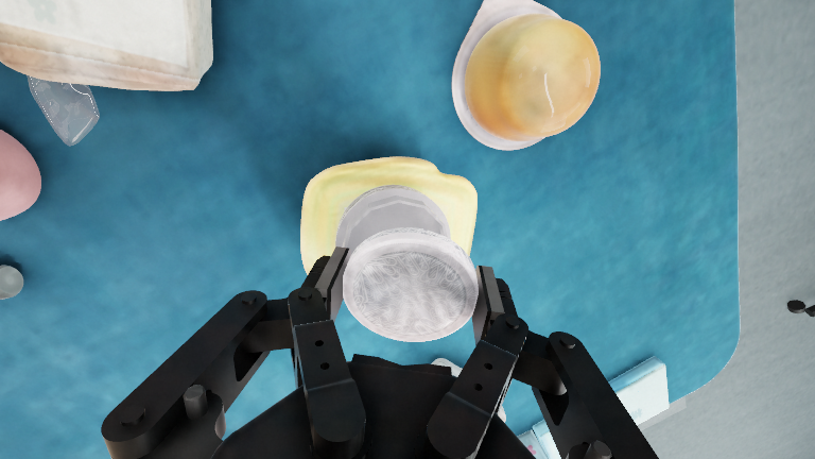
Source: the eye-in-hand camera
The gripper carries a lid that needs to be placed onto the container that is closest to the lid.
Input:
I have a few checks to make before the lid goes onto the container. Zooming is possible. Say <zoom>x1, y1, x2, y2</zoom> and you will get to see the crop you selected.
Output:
<zoom>300, 170, 520, 390</zoom>
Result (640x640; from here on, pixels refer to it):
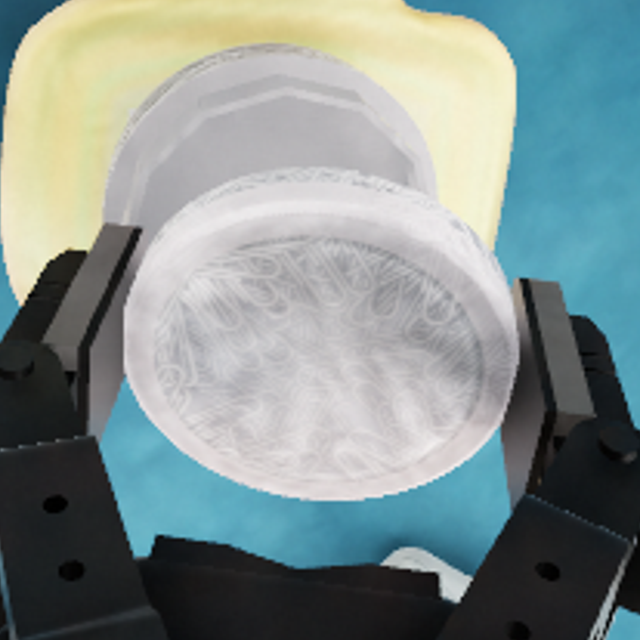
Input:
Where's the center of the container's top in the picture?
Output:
(283, 239)
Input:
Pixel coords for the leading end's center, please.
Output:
(321, 327)
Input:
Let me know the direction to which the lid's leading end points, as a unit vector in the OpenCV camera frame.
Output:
[0.08, -0.54, 0.84]
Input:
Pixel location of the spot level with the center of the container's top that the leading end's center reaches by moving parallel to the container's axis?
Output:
(300, 275)
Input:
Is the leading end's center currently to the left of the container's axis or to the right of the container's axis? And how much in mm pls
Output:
0 mm
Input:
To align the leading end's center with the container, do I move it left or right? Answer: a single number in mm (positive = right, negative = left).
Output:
0
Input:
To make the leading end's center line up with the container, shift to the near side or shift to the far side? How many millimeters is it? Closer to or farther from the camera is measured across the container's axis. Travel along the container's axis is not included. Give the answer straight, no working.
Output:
8 mm to the near side
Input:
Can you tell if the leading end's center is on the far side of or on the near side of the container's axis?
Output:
far side
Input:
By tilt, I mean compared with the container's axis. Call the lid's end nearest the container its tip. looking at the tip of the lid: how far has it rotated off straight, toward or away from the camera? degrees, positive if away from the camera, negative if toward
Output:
-5°
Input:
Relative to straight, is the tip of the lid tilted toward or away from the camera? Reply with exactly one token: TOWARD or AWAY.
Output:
TOWARD
